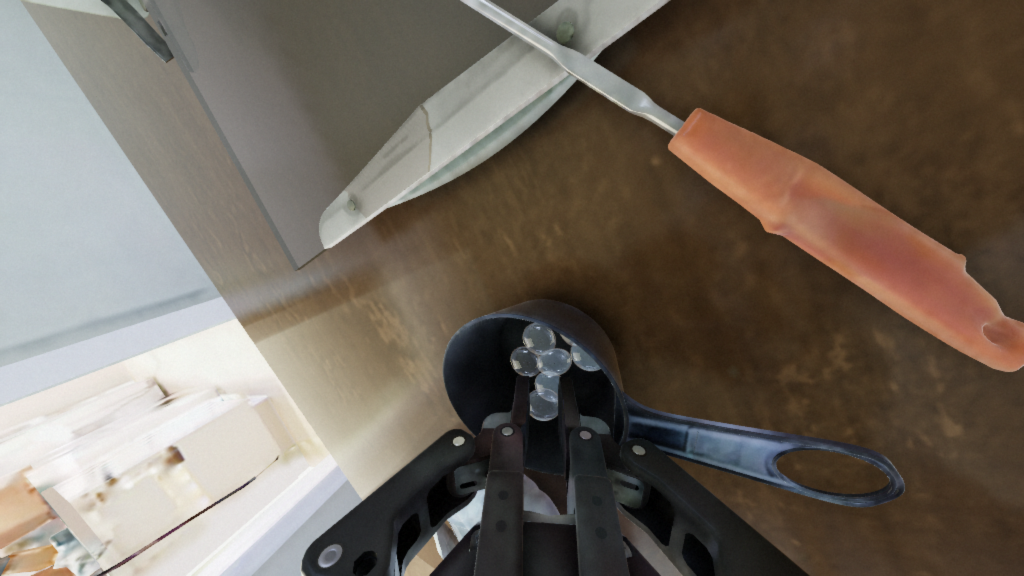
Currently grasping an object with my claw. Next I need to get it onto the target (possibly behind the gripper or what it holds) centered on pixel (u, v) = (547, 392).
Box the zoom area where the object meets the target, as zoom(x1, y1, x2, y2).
zoom(500, 340, 600, 440)
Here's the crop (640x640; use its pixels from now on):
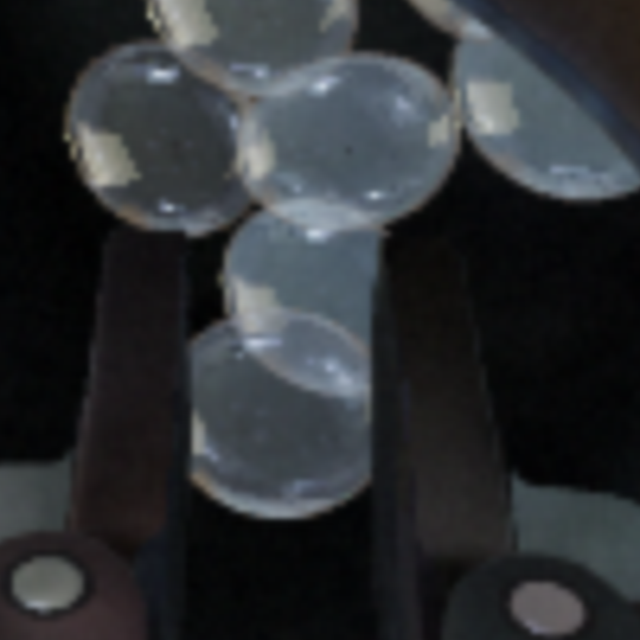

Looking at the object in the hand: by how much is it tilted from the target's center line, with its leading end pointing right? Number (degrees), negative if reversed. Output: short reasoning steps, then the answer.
Leading end at (278, 386)
10 mm back along its center line: (280, 467)
If it were straight, that would be at (236, 466)
The difference has a component of 39.5 px right
At about 12.79 px/mm, that's 39.5 / 12.79 = 3.1 mm
Its back end leans asin(3.1 / 10) = 18° that way, so its leading end points left
Answer: -18

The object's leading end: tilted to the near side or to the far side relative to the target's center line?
Far side

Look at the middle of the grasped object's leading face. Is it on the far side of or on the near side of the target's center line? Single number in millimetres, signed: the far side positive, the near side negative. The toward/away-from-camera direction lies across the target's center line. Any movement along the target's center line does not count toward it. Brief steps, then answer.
Leading end at (278, 386), target at (303, 336)
Gap along the axis ≈ 6.8 mm
Pushed straight on, it lands at (304, 335)
Its miss has a component of 0.4 px to the near side
Scale that way ≈ 8.43 px/mm
Offset = 0.4 / 8.43 = 0.0 mm
Answer: 0.0
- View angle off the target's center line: 44°
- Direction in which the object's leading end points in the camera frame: [0.08, -0.33, 0.94]
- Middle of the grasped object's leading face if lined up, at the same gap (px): (277, 386)
